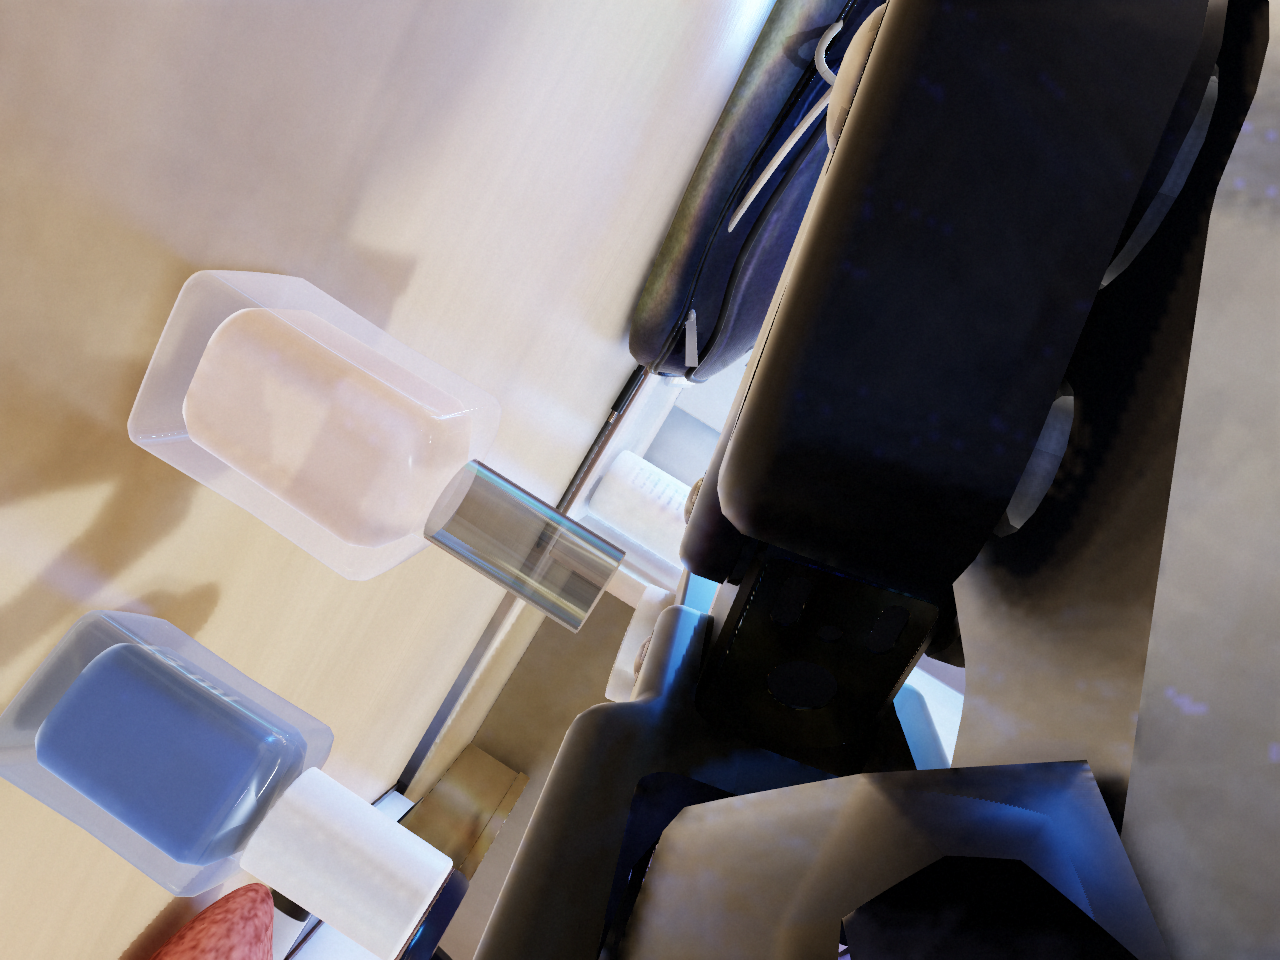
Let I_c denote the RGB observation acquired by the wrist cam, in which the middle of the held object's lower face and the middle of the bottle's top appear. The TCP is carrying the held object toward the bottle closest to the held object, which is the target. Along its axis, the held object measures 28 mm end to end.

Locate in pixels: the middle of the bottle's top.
(601, 592)

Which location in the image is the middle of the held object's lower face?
(627, 640)

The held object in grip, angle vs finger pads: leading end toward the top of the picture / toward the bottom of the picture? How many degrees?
Can't tell exactly from this view: somewhere between 19 deg up and 12 deg down. A closer look or another angle would help.

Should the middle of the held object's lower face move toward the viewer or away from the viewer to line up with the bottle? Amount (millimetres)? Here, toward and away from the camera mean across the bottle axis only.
Hard to tell from this view: probably between 15 mm toward and 2 mm away. A closer look or another angle would help.

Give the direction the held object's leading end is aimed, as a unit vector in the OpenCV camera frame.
[-0.93, -0.35, 0.13]

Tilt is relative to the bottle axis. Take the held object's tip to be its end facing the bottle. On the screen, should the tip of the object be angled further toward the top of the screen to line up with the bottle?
Yes

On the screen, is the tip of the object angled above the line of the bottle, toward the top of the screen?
No

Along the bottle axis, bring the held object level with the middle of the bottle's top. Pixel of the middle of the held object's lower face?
(588, 615)

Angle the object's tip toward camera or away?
toward

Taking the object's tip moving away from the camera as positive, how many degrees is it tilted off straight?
6°
